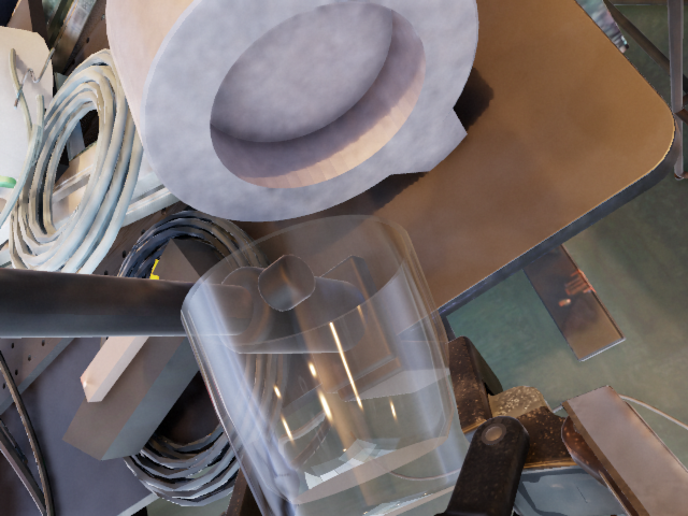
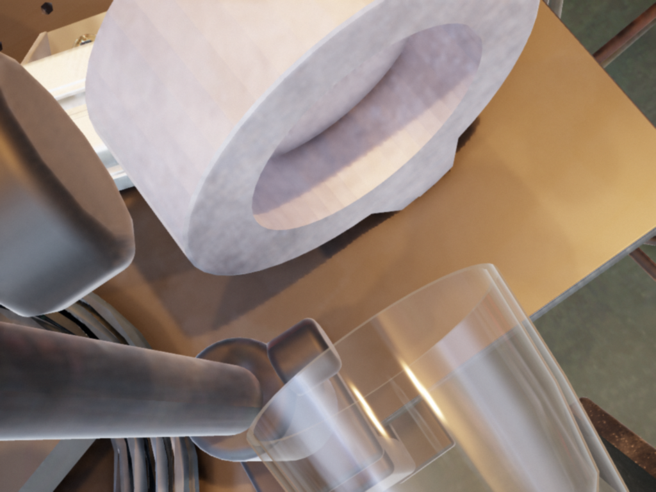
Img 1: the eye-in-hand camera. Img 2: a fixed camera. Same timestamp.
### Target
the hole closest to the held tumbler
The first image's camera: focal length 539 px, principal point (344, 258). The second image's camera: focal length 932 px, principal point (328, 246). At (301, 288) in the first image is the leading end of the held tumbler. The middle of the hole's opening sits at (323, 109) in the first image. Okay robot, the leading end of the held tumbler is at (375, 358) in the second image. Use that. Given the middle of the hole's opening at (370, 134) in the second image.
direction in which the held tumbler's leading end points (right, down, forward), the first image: [-0.36, -0.82, 0.45]
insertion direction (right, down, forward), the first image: [-0.41, -0.80, 0.45]
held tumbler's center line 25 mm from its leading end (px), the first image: (328, 358)

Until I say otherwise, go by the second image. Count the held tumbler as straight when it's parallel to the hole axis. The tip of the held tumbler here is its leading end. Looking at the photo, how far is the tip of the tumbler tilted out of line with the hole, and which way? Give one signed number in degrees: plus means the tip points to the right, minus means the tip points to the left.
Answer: 3°

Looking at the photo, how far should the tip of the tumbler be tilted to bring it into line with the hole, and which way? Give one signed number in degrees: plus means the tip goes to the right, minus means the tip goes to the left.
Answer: -3°

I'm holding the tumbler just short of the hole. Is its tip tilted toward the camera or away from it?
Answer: Away from the camera.

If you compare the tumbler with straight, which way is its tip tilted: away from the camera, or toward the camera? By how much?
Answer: Away from the camera, 2 degrees
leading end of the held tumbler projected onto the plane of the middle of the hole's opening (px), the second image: (263, 214)
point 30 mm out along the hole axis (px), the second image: (438, 214)

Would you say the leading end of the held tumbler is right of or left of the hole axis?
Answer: left

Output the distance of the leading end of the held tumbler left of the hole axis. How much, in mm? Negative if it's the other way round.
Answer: 36
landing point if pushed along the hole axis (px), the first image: (251, 176)
